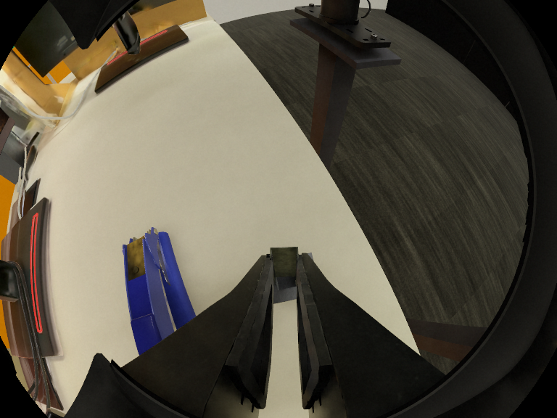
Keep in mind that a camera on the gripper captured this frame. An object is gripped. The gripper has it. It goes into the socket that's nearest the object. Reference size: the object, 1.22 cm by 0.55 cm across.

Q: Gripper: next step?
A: Swing the object's tail end 18° down in the image, pivoting on its leading end. Roll it 11° counterclockwise, as seen from its tail end. Move the object 2.2 mm right. Then slide it straight in.
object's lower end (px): (285, 280)
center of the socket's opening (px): (289, 280)
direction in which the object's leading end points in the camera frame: [0.05, 0.64, 0.77]
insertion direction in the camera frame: [0.05, 0.37, 0.93]
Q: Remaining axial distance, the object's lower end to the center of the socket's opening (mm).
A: Unclear when looking along the axis: about 0 to 7 mm. A look from the side would help.
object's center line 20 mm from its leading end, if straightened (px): (285, 278)
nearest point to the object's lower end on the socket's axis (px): (289, 279)
